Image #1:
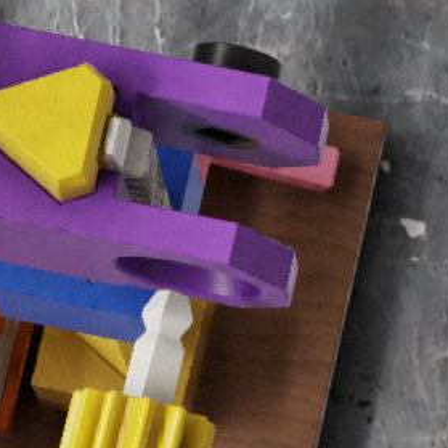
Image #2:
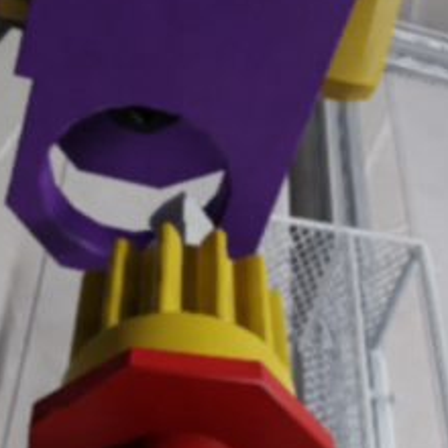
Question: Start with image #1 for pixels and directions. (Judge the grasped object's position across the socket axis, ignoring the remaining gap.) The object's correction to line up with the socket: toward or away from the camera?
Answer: Away

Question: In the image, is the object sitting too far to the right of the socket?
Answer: No

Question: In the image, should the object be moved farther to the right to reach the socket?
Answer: Yes
